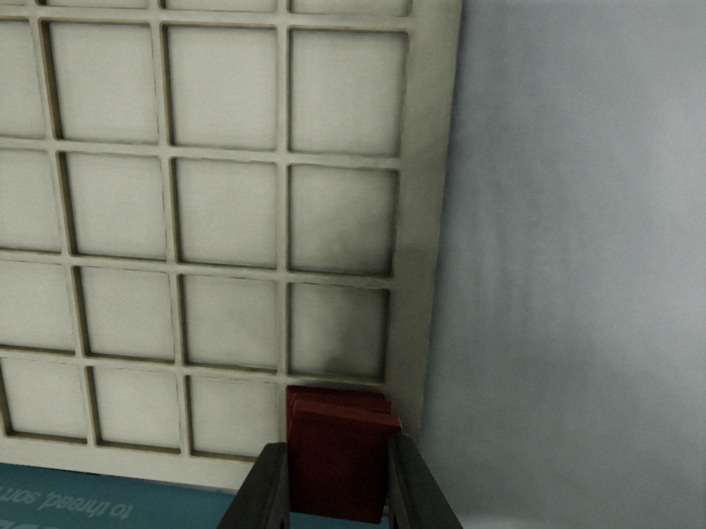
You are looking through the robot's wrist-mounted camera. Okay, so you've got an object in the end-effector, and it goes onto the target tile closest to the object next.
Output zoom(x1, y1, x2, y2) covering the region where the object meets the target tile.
zoom(260, 339, 450, 529)
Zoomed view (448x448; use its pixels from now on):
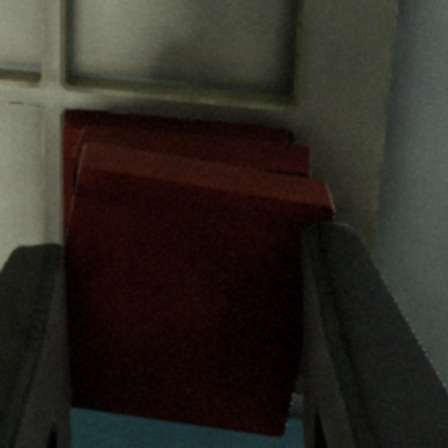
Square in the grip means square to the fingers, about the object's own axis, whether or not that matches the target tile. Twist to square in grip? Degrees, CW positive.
-12°
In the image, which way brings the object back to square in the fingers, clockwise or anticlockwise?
anticlockwise
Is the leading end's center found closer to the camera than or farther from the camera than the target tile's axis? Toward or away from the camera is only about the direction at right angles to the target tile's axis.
closer
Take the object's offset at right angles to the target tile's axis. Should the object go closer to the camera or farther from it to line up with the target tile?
Farther
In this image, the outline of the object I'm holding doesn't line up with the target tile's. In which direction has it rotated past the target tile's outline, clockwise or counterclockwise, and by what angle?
Clockwise, 8°.
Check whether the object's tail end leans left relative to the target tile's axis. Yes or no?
no
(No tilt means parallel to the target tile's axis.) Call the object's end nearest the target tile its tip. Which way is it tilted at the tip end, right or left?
left
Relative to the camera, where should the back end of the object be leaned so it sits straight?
Away from the camera
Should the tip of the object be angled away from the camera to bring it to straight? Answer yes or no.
no
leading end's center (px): (183, 273)
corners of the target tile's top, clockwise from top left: (71, 150), (312, 173), (295, 375), (68, 350)
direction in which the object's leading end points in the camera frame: [-0.04, -0.14, 0.99]
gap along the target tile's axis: 4.0 mm
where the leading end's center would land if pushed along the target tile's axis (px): (188, 247)
